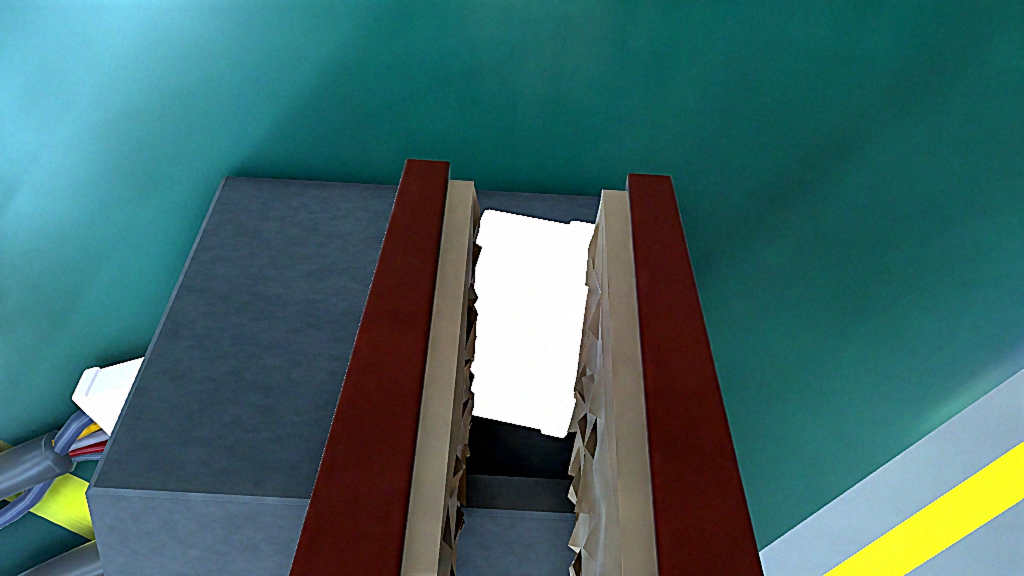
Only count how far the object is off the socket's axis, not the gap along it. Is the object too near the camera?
No
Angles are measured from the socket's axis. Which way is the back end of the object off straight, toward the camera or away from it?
Toward the camera, by 4°.
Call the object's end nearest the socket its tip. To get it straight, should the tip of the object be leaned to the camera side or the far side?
Lean it 4° to the camera side.
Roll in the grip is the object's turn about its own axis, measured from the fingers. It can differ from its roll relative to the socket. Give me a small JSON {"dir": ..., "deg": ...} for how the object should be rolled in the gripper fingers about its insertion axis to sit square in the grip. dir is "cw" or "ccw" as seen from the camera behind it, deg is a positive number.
{"dir": "ccw", "deg": 11}
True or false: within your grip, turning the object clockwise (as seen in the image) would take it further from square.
True
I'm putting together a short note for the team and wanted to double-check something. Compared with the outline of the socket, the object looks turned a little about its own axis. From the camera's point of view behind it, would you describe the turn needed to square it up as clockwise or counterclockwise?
Counterclockwise
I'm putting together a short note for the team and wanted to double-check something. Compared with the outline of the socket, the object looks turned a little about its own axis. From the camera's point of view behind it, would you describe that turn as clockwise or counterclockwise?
Clockwise
